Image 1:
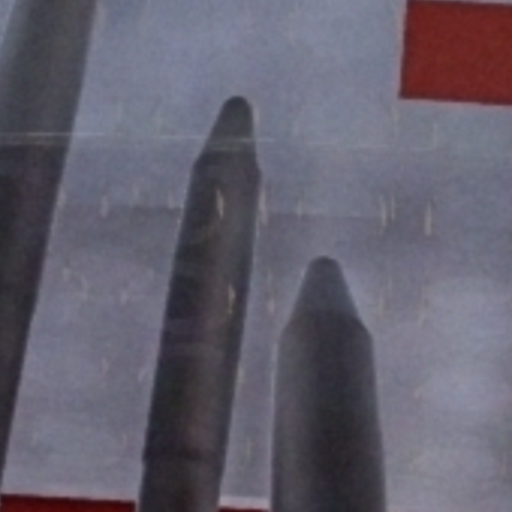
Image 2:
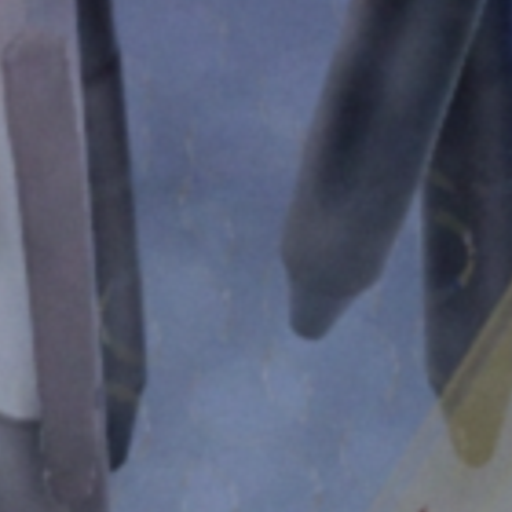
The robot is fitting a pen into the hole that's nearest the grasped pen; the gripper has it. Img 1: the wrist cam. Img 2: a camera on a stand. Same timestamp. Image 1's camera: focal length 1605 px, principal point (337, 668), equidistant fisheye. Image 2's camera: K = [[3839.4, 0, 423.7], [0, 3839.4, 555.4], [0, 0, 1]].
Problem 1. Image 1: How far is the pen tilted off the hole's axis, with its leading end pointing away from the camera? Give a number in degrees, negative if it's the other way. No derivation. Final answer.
14
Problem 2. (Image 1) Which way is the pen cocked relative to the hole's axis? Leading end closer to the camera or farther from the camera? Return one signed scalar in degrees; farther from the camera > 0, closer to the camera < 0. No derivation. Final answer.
14
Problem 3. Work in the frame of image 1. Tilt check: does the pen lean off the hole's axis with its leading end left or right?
left
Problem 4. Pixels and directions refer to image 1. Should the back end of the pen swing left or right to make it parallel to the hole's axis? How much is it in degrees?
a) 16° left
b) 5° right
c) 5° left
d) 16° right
c
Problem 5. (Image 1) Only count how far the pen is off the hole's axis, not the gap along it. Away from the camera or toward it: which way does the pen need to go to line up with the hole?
toward
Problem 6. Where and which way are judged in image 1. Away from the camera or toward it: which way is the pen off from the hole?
away
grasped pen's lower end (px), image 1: (323, 264)
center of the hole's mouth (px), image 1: (322, 220)
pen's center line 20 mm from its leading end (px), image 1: (325, 397)
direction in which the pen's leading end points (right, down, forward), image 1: [-0.02, -0.81, 0.58]
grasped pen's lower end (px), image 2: (307, 328)
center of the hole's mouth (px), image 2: (331, 364)
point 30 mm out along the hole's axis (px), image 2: (337, 129)
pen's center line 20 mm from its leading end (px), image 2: (347, 208)
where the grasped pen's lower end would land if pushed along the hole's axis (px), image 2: (306, 358)
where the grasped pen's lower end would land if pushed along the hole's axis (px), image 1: (326, 234)
